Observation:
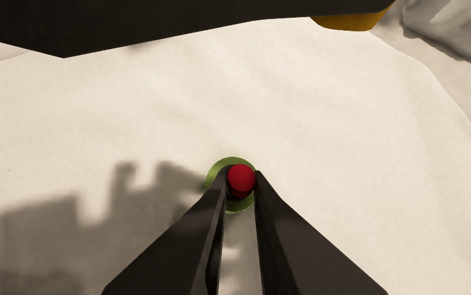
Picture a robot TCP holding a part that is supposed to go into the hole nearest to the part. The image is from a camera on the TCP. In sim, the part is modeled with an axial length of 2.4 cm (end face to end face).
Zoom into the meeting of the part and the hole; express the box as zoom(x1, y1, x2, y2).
zoom(190, 130, 290, 230)
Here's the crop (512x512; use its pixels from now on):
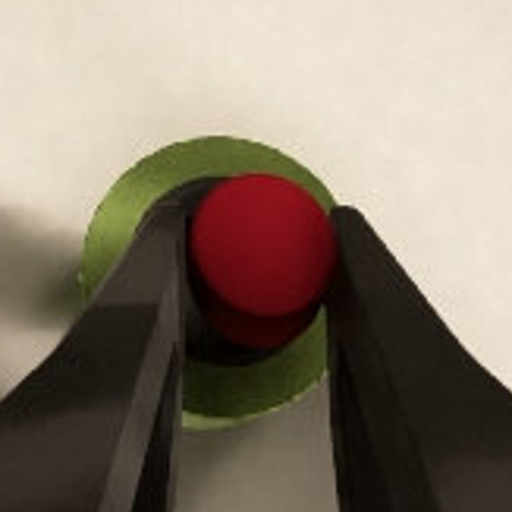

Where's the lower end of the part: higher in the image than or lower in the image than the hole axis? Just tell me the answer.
Lower

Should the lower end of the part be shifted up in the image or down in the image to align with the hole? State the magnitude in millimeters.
Up, 1.1 mm

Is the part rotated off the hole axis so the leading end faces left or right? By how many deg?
Right, 2°

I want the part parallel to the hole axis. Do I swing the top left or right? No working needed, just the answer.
Right

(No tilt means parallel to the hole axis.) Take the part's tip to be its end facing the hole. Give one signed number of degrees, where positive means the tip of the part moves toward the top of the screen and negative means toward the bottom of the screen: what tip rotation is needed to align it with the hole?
-4

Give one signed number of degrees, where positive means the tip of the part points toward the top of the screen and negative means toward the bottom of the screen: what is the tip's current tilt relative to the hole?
4

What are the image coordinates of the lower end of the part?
(256, 273)

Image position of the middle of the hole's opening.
(223, 269)

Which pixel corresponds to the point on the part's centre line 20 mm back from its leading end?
(276, 252)

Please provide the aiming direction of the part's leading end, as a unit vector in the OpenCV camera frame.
[-0.08, 0.30, 0.95]

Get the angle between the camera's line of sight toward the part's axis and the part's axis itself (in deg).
9°

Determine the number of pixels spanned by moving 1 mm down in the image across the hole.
7.9

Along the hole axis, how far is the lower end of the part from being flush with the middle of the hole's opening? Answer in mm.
Hard to tell from nearly end-on: about 0 to 10 mm. A side view would settle it.

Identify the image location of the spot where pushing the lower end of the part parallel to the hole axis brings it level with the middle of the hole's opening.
(251, 279)

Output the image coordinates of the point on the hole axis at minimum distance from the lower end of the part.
(226, 263)

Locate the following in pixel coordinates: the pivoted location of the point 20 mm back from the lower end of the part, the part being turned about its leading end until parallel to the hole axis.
(284, 237)
